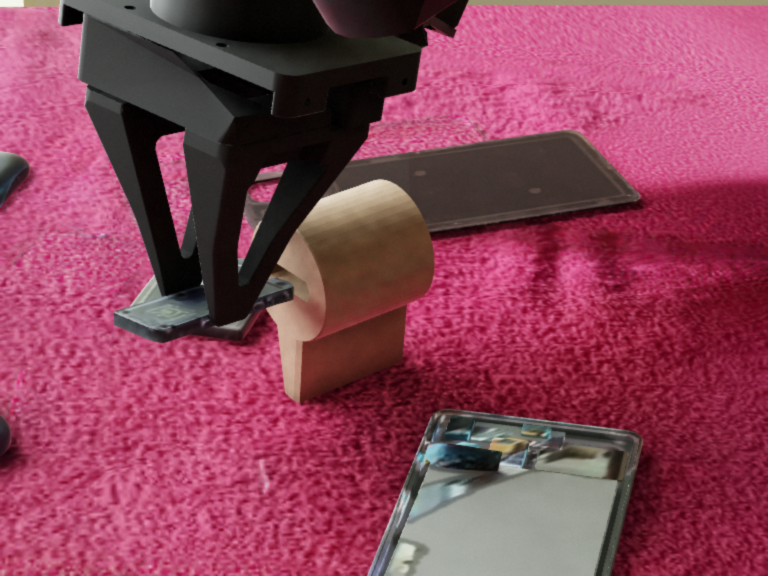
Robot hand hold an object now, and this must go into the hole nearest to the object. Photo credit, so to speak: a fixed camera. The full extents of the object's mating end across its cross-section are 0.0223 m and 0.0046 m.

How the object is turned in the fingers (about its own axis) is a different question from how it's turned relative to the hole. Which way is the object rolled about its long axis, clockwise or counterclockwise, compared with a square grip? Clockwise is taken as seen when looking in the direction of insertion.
counterclockwise

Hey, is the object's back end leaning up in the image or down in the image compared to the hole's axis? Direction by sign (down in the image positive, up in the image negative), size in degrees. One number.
-1

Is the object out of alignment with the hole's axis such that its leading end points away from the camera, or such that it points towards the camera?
away
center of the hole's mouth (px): (287, 280)
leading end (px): (276, 282)
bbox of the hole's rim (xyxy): [266, 257, 309, 302]
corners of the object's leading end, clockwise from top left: (257, 269), (296, 284), (295, 296), (256, 281)
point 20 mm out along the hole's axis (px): (239, 297)
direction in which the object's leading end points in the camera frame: [0.64, -0.22, 0.73]
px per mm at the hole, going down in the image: 2.9
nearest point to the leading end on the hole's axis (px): (277, 283)
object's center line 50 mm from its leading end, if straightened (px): (153, 327)
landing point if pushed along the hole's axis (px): (286, 279)
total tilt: 15°
